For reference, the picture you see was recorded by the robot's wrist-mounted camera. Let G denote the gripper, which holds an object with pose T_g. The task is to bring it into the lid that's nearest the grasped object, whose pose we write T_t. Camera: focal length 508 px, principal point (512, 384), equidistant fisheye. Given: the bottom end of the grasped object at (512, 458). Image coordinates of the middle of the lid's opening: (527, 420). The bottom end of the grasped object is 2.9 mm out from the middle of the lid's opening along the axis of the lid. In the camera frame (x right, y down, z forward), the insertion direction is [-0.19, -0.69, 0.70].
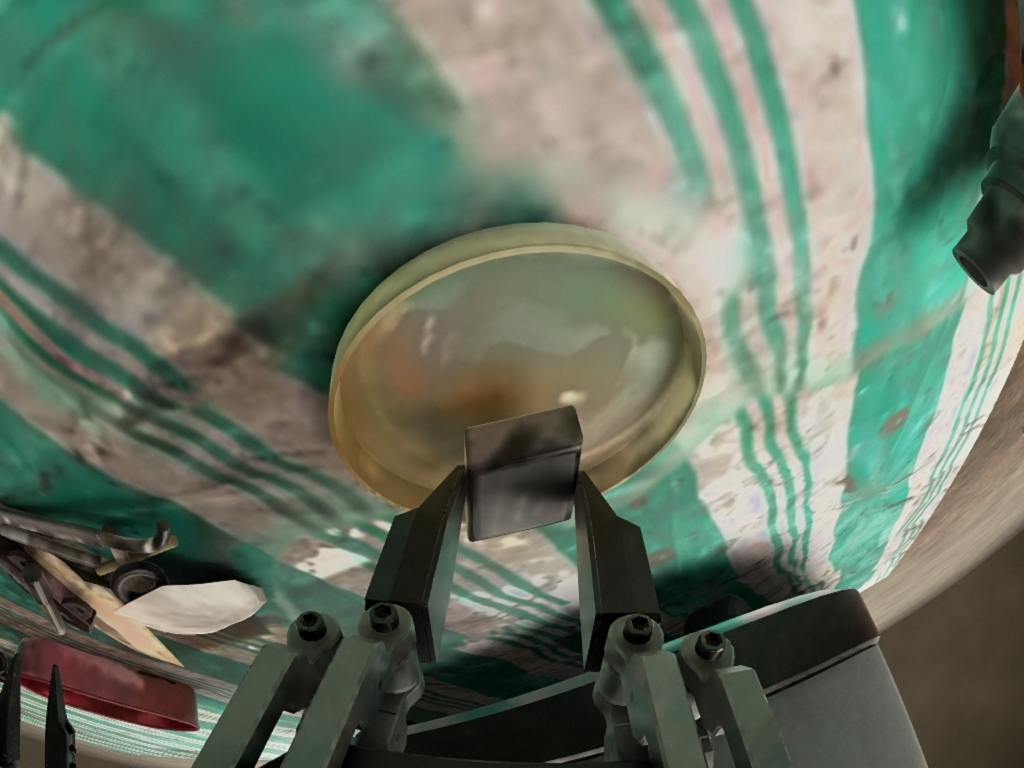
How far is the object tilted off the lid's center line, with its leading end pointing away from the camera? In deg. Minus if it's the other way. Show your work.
Leading end at (512, 458)
10 mm back along its center line: (517, 485)
If it were straight, that would be at (519, 485)
The difference has a component of 0.0 px nearer to the camera
At about 1.92 px/mm, that's 0.0 / 1.92 = 0.0 mm
Its rear end leans asin(0.0 / 10) = 0° that way
So: 0
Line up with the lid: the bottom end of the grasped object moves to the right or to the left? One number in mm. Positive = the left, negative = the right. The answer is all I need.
-6.8
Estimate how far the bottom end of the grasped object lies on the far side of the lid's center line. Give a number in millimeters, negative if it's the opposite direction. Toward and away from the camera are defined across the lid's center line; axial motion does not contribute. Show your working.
Leading end at (512, 458), lid at (527, 420)
Gap along the axis ≈ 2.9 mm
Pushed straight in, it lands at (511, 450)
Its miss has a component of 25.2 px further from the camera
Scale that way ≈ 2.14 px/mm
Offset = 25.2 / 2.14 = 11.8 mm
So: 11.8
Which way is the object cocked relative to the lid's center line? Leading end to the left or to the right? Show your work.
Leading end at (512, 458)
10 mm back along its center line: (517, 485)
If it were straight, that would be at (519, 485)
The difference has a component of 2.0 px to the left
At about 3.51 px/mm, that's 2.0 / 3.51 = 0.6 mm
Its rear end leans asin(0.6 / 10) = 3° that way, so its leading end points to the right
So: Right
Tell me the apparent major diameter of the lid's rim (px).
375
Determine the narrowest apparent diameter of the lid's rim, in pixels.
258
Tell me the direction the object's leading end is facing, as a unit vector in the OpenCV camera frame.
[-0.13, -0.70, 0.70]
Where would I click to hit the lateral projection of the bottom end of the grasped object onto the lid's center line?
(529, 427)
